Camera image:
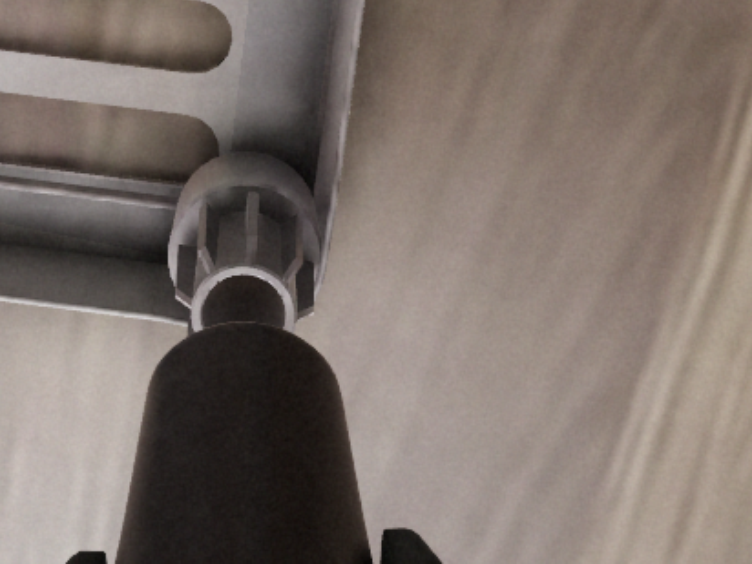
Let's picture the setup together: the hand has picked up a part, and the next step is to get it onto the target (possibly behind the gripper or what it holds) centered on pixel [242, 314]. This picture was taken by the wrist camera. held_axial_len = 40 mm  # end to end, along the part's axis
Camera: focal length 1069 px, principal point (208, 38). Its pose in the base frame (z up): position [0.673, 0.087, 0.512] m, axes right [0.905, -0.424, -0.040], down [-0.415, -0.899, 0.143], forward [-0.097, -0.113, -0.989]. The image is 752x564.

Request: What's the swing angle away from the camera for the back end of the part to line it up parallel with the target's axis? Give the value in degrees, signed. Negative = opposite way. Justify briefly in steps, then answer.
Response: Leading end at (243, 396)
20 mm back along its center line: (243, 531)
If it were straight, that would be at (242, 492)
The difference has a component of 41.4 px away from the camera
At about 9.35 px/mm, that's 41.4 / 9.35 = 4.4 mm
Its back end leans asin(4.4 / 20) = 13° that way, so its leading end points towards the camera
Final answer: -13

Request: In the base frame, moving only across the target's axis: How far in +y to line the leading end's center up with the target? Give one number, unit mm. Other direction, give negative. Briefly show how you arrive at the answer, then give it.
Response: Move right ≈ -0.3 mm, along [0.90, -0.43, 0.00]
Move away from the camera ≈ -2.1 mm, along [-0.43, -0.90, 0.00]
y: -0.3 × -0.43 + -2.1 × -0.9 = 2.0 mm
Final answer: +2.0

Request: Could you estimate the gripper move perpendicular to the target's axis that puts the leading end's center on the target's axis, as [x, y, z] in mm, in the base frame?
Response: [0.7, 2.1, 0.0]

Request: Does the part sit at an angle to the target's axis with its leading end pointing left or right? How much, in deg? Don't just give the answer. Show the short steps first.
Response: Leading end at (243, 396)
20 mm back along its center line: (243, 531)
If it were straight, that would be at (242, 492)
The difference has a component of 2.0 px right
At about 10.11 px/mm, that's 2.0 / 10.11 = 0.2 mm
Its back end leans asin(0.2 / 20) = 1° that way, so its leading end points left
Final answer: left, 1°

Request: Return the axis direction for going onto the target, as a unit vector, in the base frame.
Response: [0.00, 0.00, -1.00]

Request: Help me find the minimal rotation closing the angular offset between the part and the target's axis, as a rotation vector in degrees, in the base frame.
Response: [-12, 5, 0]

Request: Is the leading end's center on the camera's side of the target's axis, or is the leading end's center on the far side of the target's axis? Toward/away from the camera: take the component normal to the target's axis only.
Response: far side

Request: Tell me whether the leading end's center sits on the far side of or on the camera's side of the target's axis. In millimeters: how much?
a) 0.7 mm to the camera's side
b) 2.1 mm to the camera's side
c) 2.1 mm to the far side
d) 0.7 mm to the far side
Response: c

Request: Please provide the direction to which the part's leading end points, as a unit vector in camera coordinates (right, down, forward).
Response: [0.03, -0.36, 0.93]

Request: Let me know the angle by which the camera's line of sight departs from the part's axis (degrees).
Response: 40°

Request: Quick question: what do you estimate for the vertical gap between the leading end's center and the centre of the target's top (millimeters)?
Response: 18.8 mm

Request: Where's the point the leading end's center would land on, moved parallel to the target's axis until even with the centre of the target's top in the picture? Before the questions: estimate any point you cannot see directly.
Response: (244, 330)
